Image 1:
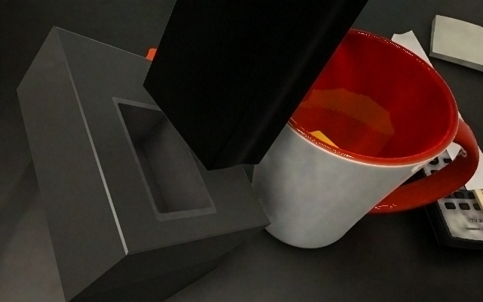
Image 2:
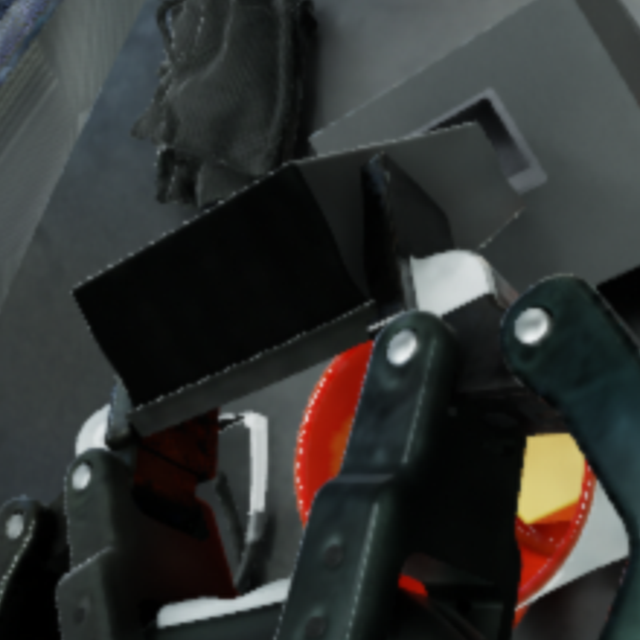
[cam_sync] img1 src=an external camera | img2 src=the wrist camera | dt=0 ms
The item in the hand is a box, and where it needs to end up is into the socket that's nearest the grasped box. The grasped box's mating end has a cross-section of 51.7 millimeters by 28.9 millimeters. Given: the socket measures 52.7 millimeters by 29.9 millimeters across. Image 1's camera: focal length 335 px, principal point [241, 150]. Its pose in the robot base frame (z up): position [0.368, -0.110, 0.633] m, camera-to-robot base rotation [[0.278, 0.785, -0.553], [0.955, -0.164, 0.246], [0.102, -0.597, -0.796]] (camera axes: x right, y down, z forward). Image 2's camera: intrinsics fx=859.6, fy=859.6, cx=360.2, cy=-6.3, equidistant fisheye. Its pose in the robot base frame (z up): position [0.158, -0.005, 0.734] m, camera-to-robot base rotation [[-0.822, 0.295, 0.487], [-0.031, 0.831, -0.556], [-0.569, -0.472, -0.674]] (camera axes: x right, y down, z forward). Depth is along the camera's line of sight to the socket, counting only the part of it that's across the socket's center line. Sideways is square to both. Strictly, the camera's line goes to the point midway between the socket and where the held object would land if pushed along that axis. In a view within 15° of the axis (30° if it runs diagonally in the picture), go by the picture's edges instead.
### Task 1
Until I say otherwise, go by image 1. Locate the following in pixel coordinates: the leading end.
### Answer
[199, 125]

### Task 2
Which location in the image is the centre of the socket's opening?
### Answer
[165, 155]

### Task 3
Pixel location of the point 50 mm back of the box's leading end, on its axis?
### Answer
[259, 10]

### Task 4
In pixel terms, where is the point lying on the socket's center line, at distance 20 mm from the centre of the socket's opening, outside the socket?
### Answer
[194, 127]

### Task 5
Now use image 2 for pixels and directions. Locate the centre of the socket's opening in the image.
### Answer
[445, 174]

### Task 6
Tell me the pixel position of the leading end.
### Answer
[428, 204]

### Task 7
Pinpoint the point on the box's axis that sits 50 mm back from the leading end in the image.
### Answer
[370, 234]

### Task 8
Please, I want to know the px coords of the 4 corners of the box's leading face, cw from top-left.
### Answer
[334, 202], [478, 119], [528, 205], [379, 285]

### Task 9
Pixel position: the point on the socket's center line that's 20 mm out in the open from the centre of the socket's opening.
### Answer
[419, 197]

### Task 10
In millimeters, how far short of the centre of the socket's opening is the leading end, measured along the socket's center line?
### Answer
20.3 mm

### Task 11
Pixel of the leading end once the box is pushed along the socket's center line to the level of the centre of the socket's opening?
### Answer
[453, 180]

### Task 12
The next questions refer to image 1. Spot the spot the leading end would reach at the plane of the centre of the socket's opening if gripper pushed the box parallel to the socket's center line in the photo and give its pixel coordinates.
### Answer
[170, 153]

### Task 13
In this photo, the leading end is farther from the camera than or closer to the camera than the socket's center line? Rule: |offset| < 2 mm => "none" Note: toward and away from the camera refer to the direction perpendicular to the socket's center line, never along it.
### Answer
Farther

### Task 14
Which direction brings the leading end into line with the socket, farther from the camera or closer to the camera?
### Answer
Closer

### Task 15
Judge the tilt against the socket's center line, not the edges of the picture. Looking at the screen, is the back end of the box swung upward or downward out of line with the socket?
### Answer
upward

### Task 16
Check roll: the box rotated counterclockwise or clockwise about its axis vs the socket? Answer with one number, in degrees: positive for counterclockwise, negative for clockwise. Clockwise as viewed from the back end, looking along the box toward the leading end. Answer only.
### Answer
1

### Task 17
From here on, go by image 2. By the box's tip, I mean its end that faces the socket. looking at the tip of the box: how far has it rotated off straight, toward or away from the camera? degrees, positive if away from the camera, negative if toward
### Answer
+15°
